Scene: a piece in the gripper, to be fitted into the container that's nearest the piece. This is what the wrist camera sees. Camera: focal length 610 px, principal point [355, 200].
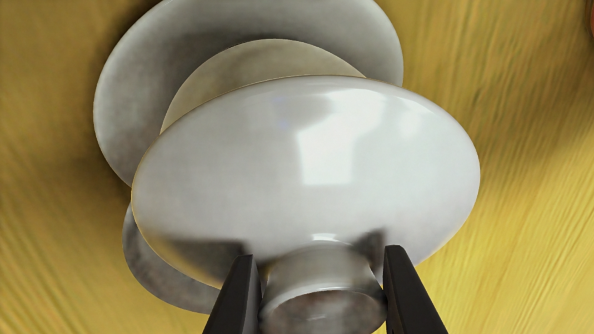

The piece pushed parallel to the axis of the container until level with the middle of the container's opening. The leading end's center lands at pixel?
[296, 167]
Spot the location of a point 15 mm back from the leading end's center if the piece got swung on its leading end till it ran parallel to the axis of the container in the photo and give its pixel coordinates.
[334, 257]
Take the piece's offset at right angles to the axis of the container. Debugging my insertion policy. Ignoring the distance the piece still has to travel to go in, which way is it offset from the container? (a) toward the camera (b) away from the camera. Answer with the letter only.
a
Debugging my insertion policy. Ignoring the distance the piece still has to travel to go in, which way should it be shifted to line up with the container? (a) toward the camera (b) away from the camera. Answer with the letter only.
b
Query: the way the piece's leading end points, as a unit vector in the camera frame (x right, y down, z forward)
[-0.13, -0.78, 0.61]
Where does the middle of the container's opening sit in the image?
[302, 219]
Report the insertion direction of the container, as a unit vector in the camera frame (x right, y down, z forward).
[-0.35, -0.73, 0.58]
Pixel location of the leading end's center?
[311, 203]
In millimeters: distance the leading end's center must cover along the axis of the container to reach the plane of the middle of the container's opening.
11 mm
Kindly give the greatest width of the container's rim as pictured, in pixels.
327
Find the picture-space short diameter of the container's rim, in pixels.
196
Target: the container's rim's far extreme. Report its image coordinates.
[333, 291]
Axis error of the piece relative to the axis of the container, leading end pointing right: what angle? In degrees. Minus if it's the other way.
13.0
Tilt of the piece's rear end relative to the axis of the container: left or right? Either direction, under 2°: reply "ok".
left
